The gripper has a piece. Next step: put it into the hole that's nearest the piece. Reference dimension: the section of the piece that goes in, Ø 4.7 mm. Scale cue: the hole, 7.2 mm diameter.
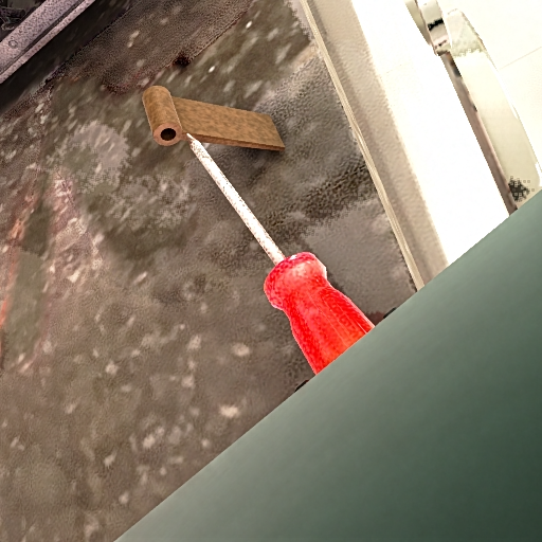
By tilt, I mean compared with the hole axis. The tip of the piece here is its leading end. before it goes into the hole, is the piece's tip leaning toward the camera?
no

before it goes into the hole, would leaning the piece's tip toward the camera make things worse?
no

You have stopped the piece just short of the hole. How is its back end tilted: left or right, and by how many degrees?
Right, 12°

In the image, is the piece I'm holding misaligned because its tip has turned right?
No

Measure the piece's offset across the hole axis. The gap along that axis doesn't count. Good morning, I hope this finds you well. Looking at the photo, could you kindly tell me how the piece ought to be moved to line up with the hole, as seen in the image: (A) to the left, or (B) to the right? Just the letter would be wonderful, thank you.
A

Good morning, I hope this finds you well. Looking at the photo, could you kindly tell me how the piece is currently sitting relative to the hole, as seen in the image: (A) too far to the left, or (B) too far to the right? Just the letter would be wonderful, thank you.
B

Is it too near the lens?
No
